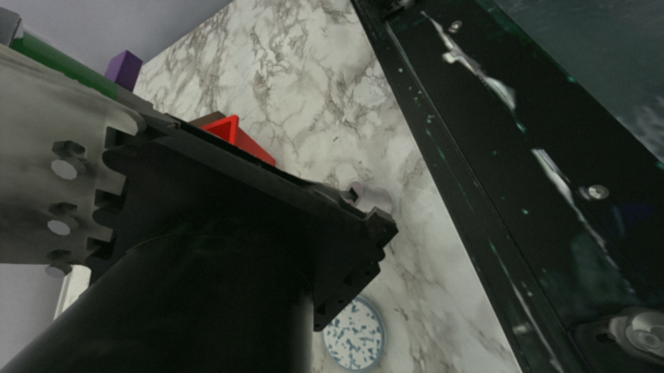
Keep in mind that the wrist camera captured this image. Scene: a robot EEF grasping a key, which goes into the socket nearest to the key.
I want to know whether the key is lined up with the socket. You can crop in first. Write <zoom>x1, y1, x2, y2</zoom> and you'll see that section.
<zoom>300, 150, 400, 250</zoom>
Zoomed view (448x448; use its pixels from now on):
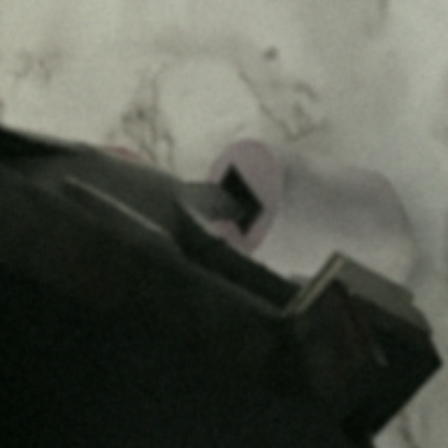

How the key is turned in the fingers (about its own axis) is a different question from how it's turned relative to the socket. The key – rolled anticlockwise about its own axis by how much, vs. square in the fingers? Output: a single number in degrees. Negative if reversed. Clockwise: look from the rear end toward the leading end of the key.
0.4

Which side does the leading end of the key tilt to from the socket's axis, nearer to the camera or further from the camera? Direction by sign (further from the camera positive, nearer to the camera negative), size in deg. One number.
21.6

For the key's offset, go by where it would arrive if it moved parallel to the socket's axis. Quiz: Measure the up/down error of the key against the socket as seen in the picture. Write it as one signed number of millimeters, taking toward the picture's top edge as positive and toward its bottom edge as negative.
-1 mm

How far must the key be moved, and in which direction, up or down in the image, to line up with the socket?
1 mm up

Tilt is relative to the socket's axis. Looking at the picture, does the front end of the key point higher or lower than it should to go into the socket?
higher

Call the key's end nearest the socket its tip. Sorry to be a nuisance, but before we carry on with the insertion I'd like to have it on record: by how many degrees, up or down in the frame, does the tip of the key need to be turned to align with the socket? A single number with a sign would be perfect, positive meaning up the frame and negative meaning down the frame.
-6.7°

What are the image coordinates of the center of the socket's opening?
[238, 199]

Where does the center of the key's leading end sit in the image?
[231, 201]

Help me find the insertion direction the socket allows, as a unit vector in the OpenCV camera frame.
[0.82, 0.20, 0.54]

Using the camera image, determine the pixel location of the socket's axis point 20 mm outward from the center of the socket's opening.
[164, 181]

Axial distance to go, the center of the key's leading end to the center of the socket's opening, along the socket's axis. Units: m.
0.002 m

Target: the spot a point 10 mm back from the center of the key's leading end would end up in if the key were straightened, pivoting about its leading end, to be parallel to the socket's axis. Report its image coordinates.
[195, 192]

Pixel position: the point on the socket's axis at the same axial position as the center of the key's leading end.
[232, 197]

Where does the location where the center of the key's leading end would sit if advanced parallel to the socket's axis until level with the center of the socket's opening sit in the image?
[236, 202]
